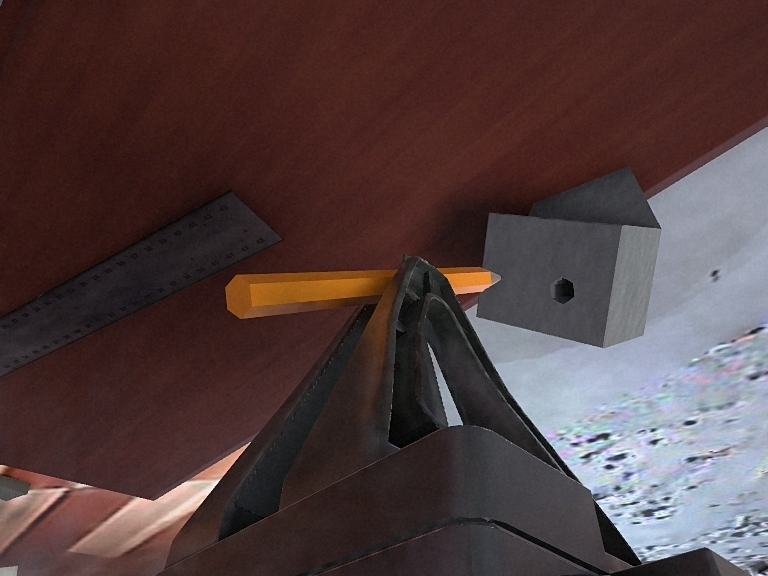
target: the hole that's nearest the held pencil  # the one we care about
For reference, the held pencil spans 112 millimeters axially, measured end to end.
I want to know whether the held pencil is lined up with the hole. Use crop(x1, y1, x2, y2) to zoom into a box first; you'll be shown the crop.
crop(400, 200, 580, 380)
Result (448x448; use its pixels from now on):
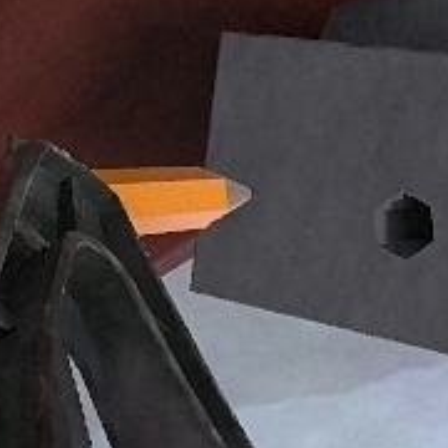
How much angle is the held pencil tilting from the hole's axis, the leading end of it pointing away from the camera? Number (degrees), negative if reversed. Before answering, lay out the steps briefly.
If it were straight, the held pencil would be seen about 30° from end-on
It's seen about 24° from end-on
Its back end leans 30 - 24 = 6° towards the camera, so its leading end points away from the camera
So: 6
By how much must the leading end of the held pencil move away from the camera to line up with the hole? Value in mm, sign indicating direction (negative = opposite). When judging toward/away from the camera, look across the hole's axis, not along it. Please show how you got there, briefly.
Leading end at [257, 192], hole at [403, 225]
Gap along the axis ≈ 28.7 mm
Pushed straight in, it lands at [355, 186]
Its miss has a component of 44.0 px away from the camera
Scale that way ≈ 6.26 px/mm
Offset = 44.0 / 6.26 = 7.0 mm
So: -7.0
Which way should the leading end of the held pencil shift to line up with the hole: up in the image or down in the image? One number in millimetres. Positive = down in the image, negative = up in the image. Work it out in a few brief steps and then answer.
Leading end at [257, 192], hole at [403, 225]
Gap along the axis ≈ 28.7 mm
Pushed straight in, it lands at [355, 186]
Its miss has a component of 43.2 px up in the image
Scale that way ≈ 6.65 px/mm
Offset = 43.2 / 6.65 = 6.5 mm
So: 6.5
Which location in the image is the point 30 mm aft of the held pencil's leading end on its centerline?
[152, 200]
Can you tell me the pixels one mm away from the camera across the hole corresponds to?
6.4
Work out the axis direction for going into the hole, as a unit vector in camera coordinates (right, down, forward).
[0.68, -0.05, 0.73]
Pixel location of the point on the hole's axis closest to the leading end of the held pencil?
[308, 236]
